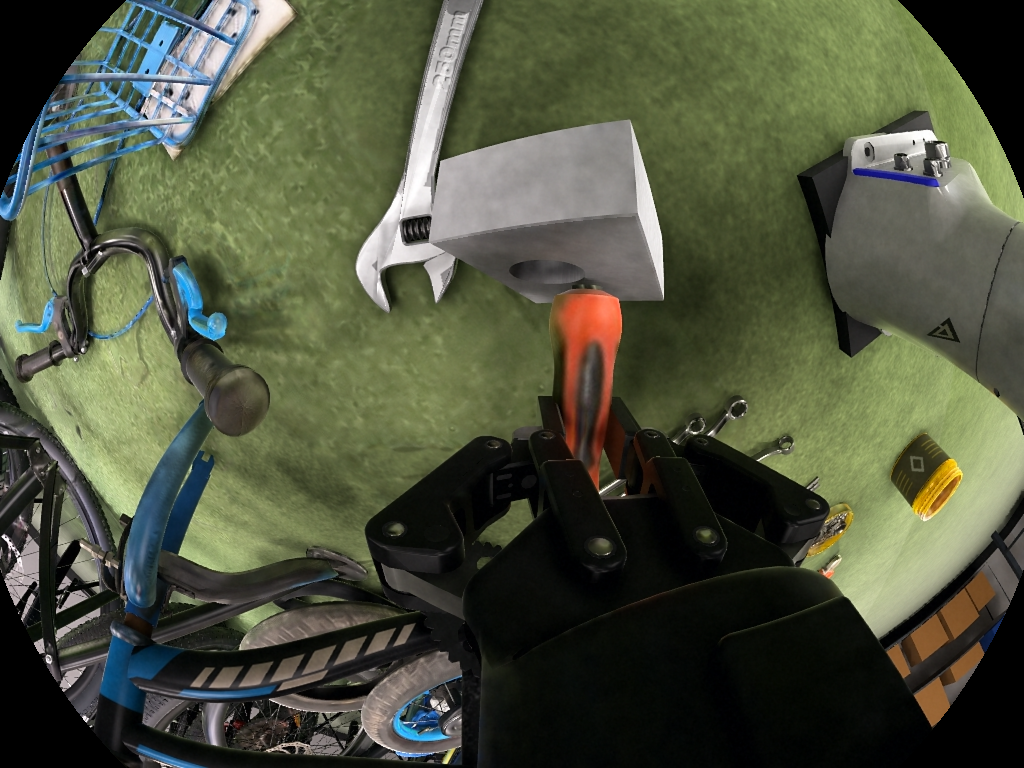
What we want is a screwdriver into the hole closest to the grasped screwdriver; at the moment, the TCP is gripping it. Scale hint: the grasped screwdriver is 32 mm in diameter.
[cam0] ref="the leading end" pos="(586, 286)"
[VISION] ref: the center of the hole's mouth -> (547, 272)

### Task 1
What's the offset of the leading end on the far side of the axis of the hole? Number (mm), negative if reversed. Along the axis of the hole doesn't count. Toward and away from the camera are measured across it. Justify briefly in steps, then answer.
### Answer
Leading end at (586, 286), hole at (547, 272)
Gap along the axis ≈ 4.4 mm
Pushed straight in, it lands at (586, 277)
Its miss has a component of 2.5 px farther from the camera
Scale that way ≈ 0.7 px/mm
Offset = 2.5 / 0.7 = 3.6 mm
So: +3.6
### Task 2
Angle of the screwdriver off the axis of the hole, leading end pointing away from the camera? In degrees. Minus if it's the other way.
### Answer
-8
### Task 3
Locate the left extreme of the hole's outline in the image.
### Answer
(509, 272)
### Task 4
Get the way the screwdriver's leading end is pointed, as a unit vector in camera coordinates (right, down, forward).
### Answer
[0.03, -0.99, -0.13]
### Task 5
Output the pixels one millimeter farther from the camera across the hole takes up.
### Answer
0.7
